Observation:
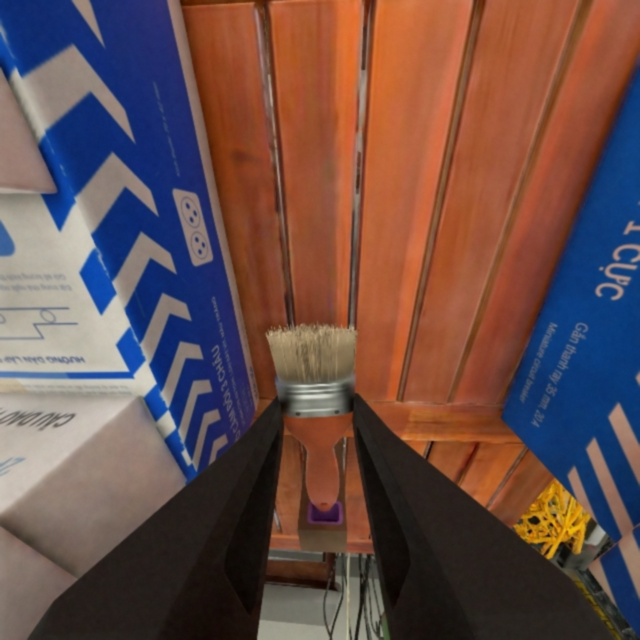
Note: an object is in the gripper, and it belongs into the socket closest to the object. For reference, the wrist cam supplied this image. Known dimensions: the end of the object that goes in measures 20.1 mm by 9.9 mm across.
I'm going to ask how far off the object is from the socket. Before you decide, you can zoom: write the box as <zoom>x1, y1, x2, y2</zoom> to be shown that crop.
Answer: <zoom>270, 460, 370, 560</zoom>
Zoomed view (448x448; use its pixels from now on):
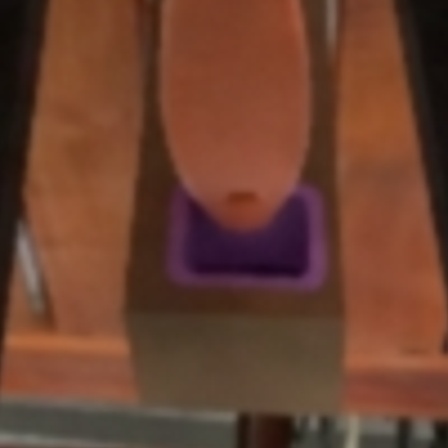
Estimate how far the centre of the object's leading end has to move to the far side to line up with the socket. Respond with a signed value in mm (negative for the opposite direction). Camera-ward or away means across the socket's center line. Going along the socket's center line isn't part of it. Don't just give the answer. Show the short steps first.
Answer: Leading end at (244, 205), socket at (246, 232)
Gap along the axis ≈ 1.6 mm
Pushed straight in, it lands at (244, 210)
Its miss has a component of 22.9 px to the far side
Scale that way ≈ 7.39 px/mm
Offset = 22.9 / 7.39 = 3.1 mm
Final answer: -3.1
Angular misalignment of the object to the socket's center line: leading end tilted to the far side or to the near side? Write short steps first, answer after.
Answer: If it were straight, the object would be seen about 22° from end-on
It's seen about 18° from end-on
Its tail end leans 22 - 18 = 4° to the near side, so its leading end points to the far side
Final answer: Far side
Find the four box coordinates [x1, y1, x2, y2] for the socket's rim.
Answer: [181, 191, 310, 277]
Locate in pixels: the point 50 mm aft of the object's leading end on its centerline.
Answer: (233, 59)
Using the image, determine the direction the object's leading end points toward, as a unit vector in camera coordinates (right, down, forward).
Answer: [0.04, 0.87, 0.49]
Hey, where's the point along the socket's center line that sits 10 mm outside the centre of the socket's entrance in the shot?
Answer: (244, 202)
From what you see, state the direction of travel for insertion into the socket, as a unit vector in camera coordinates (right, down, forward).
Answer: [0.04, 0.90, 0.43]
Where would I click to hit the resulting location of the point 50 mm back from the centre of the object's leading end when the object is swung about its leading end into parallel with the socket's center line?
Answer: (233, 34)
